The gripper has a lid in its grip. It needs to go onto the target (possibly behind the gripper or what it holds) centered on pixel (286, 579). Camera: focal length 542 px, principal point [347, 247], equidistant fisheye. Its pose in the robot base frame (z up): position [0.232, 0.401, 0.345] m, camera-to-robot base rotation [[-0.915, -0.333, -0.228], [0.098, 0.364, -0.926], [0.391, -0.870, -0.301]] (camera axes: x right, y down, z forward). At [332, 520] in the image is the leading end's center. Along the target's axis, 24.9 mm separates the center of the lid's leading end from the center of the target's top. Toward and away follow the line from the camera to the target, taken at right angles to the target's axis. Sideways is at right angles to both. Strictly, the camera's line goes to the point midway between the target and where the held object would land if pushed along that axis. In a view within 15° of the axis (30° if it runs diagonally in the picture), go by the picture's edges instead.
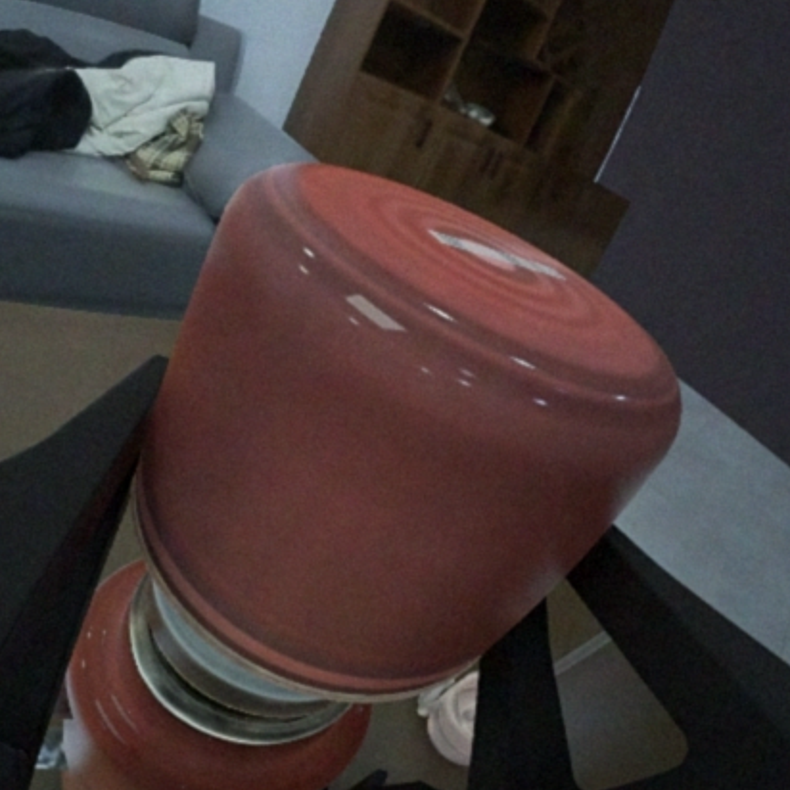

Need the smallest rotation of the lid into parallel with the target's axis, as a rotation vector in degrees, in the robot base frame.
[0, 0, 0]
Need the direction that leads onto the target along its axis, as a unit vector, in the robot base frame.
[0.00, 0.00, -1.00]
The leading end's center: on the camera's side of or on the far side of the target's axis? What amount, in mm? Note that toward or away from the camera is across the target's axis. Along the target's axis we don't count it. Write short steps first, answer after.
Leading end at [332, 520], target at [286, 579]
Gap along the axis ≈ 24.9 mm
Pushed straight on, it lands at [282, 596]
Its miss has a component of 16.9 px towards the camera
Scale that way ≈ 3.95 px/mm
Offset = 16.9 / 3.95 = 4.3 mm
Final answer: 4.3 mm to the camera's side
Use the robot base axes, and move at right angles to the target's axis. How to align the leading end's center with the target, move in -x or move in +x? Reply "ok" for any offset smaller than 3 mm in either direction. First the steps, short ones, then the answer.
Move right ≈ -1.2 mm, along [-0.89, 0.46, 0.00]
Move away from the camera ≈ 4.3 mm, along [-0.46, -0.89, 0.00]
x: -1.2 × -0.89 + 4.3 × -0.46 = -0.9 mm
Final answer: ok
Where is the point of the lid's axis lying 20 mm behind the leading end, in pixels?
[387, 433]
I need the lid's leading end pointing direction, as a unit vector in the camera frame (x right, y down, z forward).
[-0.39, 0.87, 0.30]
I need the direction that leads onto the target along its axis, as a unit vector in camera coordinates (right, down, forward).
[-0.39, 0.87, 0.30]
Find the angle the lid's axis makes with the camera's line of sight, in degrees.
46
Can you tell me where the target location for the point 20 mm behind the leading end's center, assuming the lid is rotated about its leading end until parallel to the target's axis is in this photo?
[386, 433]
